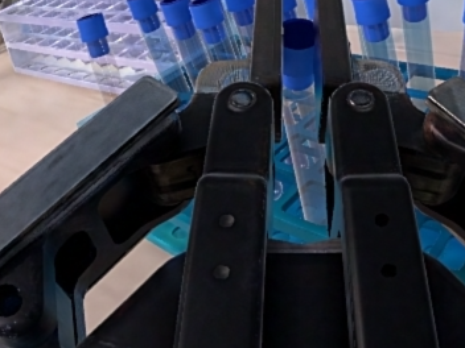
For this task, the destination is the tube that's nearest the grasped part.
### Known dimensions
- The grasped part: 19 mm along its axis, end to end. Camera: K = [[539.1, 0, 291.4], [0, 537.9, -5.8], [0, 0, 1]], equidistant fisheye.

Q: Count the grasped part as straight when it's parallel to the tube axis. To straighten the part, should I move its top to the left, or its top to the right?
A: Top to the left
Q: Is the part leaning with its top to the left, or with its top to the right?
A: Top to the right
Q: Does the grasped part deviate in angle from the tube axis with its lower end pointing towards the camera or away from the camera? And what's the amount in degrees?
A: 19.6° away
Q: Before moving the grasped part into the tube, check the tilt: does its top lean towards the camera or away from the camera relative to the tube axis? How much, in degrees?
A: 19.6° towards
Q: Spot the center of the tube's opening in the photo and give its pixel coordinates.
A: [297, 91]
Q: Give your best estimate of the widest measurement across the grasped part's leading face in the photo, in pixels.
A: 34
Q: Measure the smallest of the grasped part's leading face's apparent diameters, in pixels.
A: 24
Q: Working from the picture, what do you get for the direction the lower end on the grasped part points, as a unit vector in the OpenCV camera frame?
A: [0.00, 0.79, 0.61]
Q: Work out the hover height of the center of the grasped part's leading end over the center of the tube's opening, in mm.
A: 3.9
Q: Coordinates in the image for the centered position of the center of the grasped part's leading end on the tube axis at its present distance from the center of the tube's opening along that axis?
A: [295, 79]
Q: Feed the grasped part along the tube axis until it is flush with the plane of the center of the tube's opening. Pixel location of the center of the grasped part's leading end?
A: [299, 91]
